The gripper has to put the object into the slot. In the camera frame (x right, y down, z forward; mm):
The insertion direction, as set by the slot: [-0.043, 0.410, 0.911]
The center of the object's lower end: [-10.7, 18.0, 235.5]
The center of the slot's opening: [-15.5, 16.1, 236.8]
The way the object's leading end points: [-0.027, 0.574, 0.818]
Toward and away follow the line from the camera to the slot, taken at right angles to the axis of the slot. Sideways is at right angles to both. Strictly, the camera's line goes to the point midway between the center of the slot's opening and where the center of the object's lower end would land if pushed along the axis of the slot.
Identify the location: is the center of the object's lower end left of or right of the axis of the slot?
Right
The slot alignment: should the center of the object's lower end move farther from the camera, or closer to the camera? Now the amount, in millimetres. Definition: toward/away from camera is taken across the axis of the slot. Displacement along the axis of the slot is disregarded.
Farther, 3 mm
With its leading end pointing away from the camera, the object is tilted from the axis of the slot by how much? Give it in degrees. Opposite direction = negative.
-11
